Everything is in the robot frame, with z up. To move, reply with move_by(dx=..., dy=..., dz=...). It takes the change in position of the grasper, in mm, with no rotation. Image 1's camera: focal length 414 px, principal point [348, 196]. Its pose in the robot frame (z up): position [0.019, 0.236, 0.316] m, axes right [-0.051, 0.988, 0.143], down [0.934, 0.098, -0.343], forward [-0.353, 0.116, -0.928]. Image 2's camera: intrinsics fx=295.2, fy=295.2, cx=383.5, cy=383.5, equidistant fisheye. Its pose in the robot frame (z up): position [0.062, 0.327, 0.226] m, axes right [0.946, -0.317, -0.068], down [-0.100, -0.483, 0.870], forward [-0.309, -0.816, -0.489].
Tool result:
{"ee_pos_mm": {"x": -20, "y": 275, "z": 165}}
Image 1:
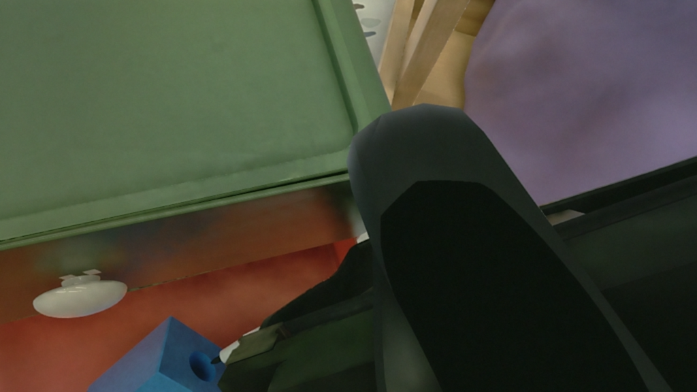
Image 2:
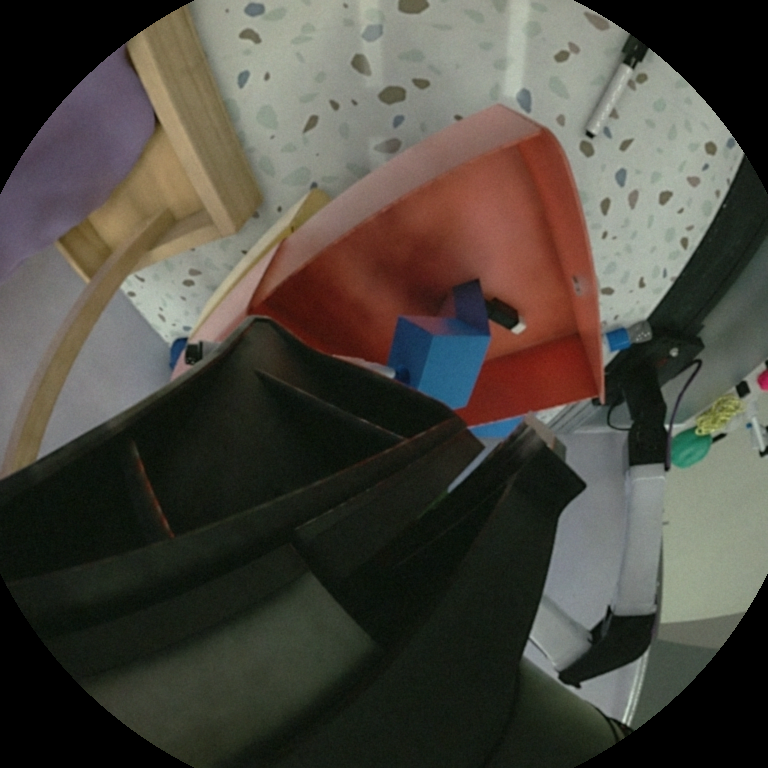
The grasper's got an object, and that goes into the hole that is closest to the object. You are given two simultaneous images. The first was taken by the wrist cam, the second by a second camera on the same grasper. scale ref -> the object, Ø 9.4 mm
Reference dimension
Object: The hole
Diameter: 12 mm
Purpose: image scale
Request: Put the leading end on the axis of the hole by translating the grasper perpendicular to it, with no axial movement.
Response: move_by(dx=0, dy=-1, dz=1)
